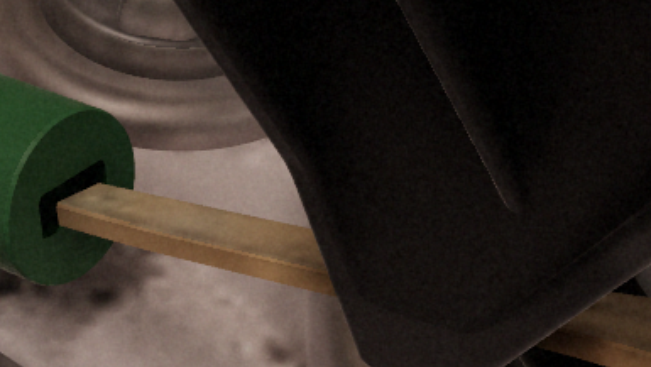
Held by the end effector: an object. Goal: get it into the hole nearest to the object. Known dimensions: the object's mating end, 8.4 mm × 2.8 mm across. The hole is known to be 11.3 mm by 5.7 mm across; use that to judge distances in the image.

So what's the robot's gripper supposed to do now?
Swing the object's tail end 6 degrees down in the image and 6 degrees away from the camera, pivoting on its leading end. Twist it 6 degrees counterclockwise, as seen from its tail end. Then guide it straight in.
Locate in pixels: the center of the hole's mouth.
(74, 198)
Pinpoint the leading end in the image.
(80, 203)
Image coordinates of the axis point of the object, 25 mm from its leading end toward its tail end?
(242, 242)
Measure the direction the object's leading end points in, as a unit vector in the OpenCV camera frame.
[-0.75, -0.18, 0.64]
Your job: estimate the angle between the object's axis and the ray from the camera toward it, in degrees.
46
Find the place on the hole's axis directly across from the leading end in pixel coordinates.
(82, 201)
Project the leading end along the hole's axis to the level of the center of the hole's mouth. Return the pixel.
(71, 199)
